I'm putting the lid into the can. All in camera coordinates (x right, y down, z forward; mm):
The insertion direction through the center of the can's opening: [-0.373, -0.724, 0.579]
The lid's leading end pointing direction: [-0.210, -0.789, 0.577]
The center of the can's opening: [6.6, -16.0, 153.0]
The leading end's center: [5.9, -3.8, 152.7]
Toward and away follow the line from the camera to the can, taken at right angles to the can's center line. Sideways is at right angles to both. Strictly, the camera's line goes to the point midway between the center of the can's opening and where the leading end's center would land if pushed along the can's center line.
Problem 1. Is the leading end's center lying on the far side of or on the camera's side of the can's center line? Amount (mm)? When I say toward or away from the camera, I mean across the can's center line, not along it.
Far side, 5.3 mm
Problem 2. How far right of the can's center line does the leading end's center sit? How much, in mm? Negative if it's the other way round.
-6.7
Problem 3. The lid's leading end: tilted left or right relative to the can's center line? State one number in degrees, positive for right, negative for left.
10
